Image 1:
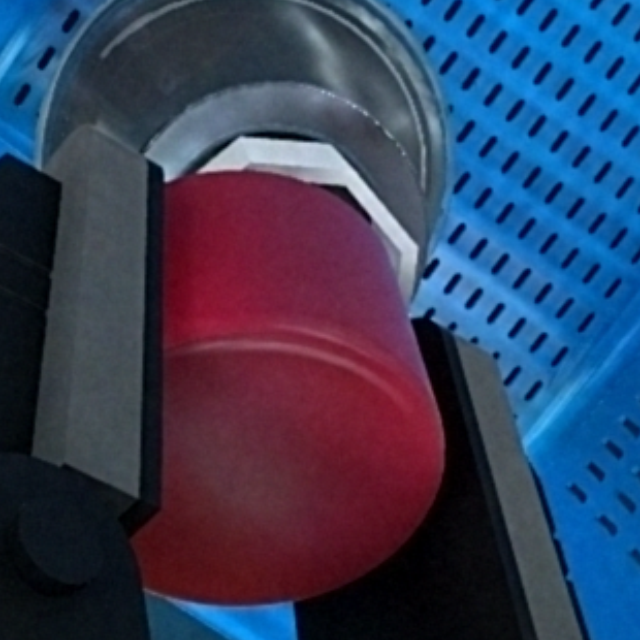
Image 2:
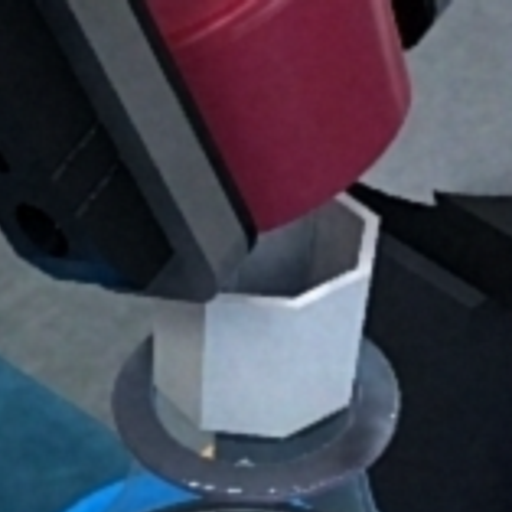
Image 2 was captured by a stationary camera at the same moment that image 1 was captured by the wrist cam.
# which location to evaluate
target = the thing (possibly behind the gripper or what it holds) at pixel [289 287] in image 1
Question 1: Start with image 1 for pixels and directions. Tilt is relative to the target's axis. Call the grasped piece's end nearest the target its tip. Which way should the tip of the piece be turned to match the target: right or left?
Right

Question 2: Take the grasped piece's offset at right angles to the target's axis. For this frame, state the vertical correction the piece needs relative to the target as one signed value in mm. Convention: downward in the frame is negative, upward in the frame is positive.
+1 mm

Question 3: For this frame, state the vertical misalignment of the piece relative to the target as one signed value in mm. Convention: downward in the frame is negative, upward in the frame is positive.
-1 mm

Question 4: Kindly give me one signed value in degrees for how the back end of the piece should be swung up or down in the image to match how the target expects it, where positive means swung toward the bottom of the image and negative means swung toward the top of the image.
-22°

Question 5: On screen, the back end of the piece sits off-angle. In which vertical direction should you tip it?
Up

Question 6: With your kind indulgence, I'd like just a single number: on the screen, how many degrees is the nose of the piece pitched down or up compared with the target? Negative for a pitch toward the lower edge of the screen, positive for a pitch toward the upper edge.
+22°

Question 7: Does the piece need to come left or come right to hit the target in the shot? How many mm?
Right, 6 mm

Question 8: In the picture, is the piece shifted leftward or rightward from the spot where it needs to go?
It's shifted leftward.
